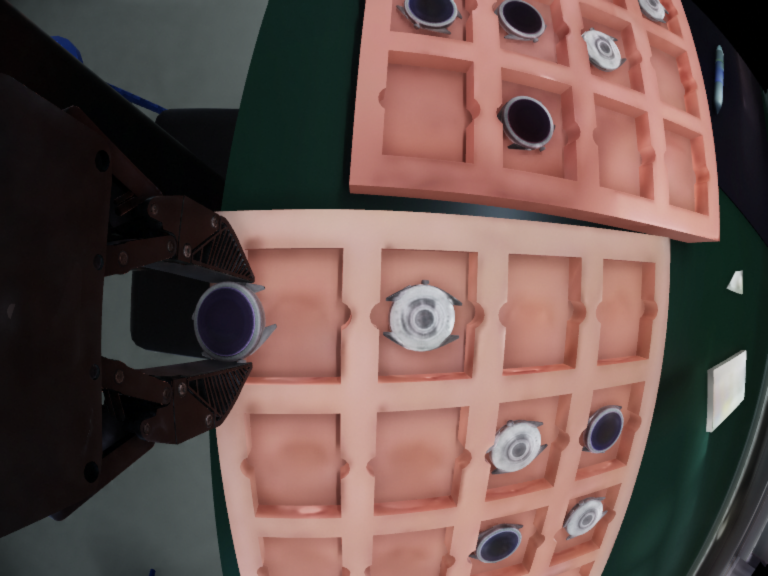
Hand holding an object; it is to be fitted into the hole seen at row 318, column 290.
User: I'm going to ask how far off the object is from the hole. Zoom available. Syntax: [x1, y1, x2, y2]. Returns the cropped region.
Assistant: [20, 176, 420, 576]
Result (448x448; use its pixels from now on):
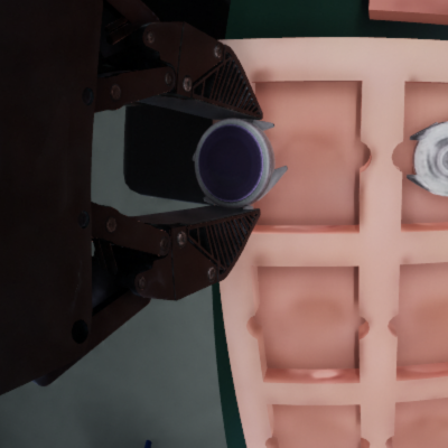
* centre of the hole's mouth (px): (303, 159)
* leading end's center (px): (239, 163)
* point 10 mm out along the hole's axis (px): (300, 162)
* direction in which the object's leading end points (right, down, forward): [0.11, 0.11, 0.99]
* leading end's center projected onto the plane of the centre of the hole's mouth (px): (247, 158)
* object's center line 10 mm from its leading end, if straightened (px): (234, 166)
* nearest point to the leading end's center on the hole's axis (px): (299, 164)
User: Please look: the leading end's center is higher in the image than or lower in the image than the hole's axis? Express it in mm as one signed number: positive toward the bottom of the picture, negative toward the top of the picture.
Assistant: -0.3
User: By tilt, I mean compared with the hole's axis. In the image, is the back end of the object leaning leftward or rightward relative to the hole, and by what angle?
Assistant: Leftward, 14°
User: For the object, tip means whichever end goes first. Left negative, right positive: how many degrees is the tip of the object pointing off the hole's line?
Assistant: 14°
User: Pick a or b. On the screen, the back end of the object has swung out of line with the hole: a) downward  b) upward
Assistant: b
